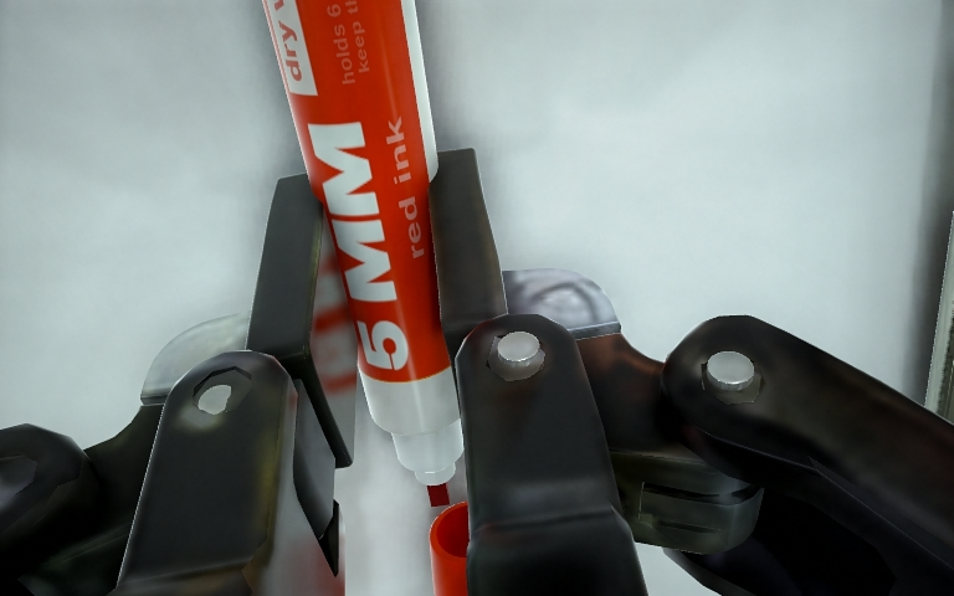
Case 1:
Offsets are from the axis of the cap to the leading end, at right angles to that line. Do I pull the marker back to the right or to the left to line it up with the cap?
right
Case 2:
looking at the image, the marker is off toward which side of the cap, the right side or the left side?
the left side
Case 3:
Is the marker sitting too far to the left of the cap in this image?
Yes
